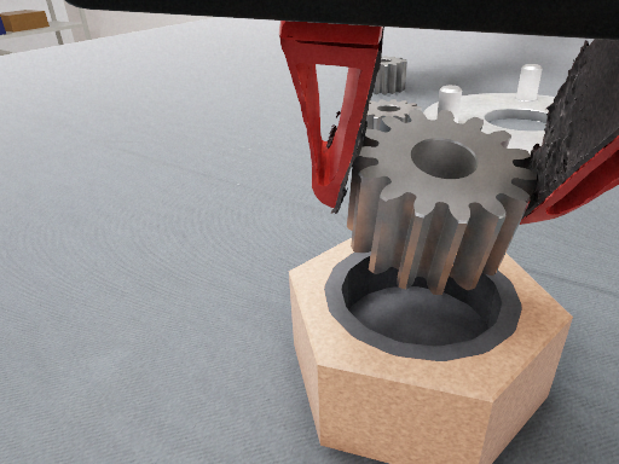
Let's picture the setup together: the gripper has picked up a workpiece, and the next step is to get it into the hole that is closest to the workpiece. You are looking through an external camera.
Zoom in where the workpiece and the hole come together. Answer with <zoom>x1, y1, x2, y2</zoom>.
<zoom>270, 70, 600, 400</zoom>
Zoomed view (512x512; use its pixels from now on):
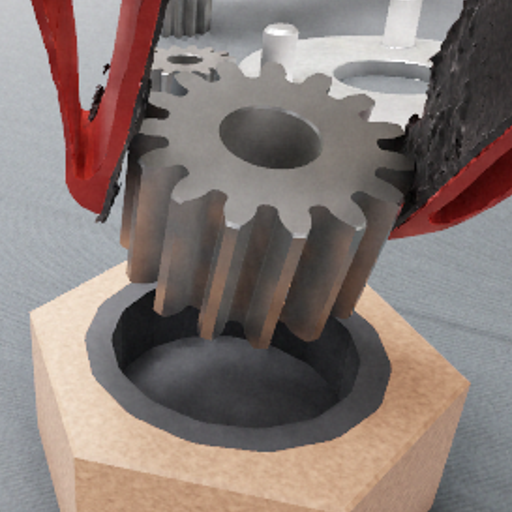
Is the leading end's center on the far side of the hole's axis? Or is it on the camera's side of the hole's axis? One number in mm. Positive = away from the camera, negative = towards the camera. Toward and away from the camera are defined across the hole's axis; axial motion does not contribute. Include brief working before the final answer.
Leading end at (240, 252), hole at (232, 342)
Gap along the axis ≈ 17.8 mm
Pushed straight in, it lands at (232, 333)
Its miss has a component of 8.8 px away from the camera
Scale that way ≈ 3.22 px/mm
Offset = 8.8 / 3.22 = 2.7 mm
=> 2.7
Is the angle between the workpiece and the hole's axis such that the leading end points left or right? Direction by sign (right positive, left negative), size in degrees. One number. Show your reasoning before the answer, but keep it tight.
Leading end at (240, 252)
20 mm back along its center line: (263, 164)
If it were straight, that would be at (250, 146)
The difference has a component of 14.4 px right
At about 6.45 px/mm, that's 14.4 / 6.45 = 2.2 mm
Its top leans asin(2.2 / 20) = 6° that way, so its leading end points left
=> -6
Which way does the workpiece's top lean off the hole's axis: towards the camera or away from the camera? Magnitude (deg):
towards, 15°
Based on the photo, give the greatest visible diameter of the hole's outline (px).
247 px
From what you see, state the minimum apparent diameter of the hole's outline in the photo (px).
147 px
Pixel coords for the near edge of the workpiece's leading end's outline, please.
(226, 346)
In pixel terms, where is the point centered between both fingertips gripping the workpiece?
(249, 203)
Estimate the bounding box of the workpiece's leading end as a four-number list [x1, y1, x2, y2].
[119, 174, 364, 350]
